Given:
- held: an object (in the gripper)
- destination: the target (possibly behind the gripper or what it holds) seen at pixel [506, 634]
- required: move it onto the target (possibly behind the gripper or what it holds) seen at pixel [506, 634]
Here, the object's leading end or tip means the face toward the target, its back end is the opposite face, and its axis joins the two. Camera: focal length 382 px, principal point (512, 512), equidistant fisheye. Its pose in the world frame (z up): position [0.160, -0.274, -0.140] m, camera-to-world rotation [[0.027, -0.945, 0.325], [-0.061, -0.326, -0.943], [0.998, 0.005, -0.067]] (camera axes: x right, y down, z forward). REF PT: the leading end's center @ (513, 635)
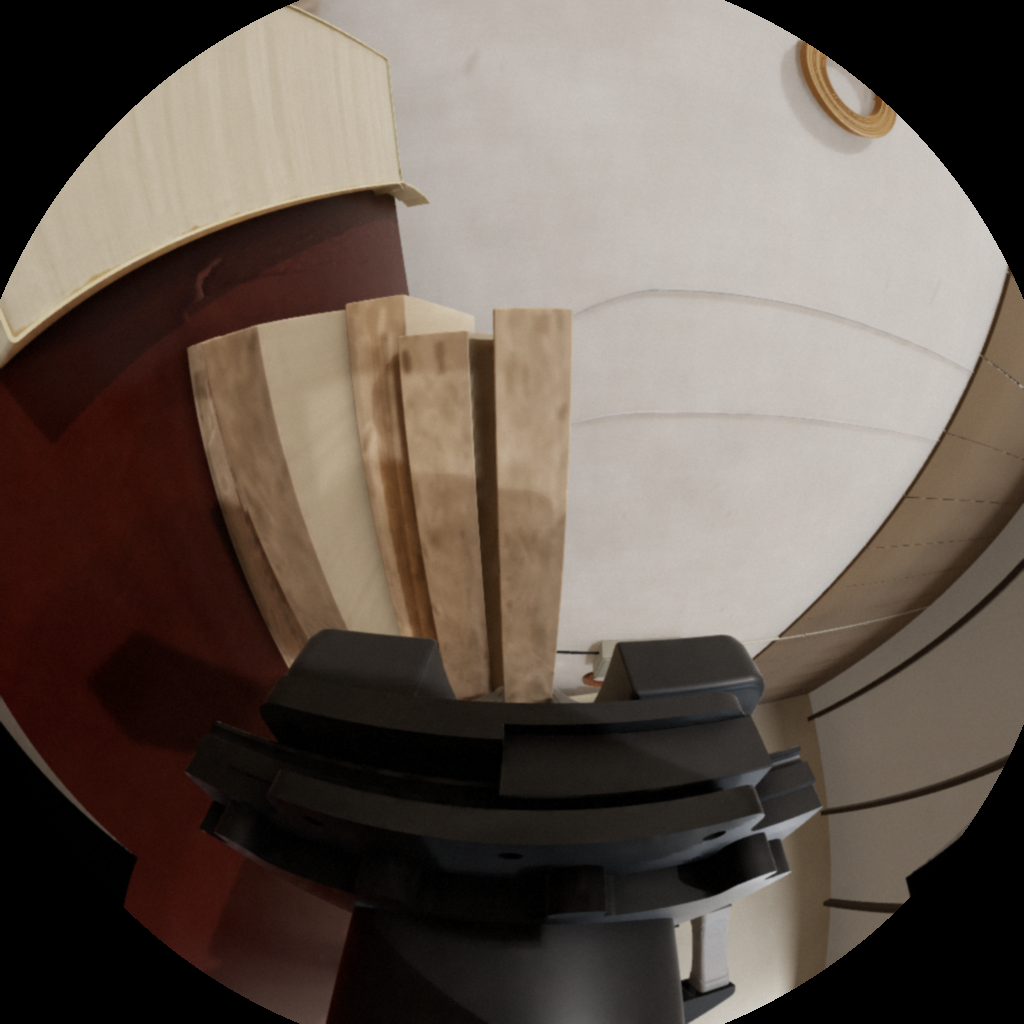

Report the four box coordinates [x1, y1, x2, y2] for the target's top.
[468, 328, 516, 826]
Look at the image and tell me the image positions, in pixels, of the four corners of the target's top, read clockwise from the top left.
(468, 328), (506, 335), (516, 705), (507, 826)
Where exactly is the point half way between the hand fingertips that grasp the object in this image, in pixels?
(525, 694)
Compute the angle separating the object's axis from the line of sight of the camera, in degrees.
87 deg
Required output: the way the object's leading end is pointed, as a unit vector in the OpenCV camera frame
[-1.00, -0.02, 0.06]
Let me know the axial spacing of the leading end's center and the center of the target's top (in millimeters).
3.9 mm
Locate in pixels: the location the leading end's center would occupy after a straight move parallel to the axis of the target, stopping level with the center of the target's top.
(505, 635)
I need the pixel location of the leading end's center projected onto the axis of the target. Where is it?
(514, 634)
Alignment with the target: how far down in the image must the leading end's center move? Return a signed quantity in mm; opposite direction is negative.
-0.4
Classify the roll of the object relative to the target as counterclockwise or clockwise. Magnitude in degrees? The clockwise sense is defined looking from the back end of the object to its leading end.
Clockwise, 1 deg
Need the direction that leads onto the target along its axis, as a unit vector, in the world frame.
[0.00, 0.00, -1.00]
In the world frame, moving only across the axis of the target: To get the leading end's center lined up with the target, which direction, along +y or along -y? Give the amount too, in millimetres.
Unclear from this view: probably between 19.0 mm -y and 8.0 mm +y. A closer look or another angle would help.
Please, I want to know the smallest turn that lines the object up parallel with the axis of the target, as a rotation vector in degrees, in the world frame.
[-1, 1, 0]
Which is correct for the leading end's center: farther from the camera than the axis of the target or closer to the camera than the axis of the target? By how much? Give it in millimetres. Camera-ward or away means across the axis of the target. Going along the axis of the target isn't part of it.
Can't tell exactly from this view: somewhere between 28.0 mm closer and 0.0 mm. I'd look again from closer, or from another side.
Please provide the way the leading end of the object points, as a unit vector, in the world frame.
[0.01, 0.01, -1.00]
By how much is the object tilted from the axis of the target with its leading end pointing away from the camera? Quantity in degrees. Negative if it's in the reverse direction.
-1
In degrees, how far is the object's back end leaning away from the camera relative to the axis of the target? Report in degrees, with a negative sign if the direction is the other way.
1
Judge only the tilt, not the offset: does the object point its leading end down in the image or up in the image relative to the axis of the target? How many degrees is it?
Up, 1 deg
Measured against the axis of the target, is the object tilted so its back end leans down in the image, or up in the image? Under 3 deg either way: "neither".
neither
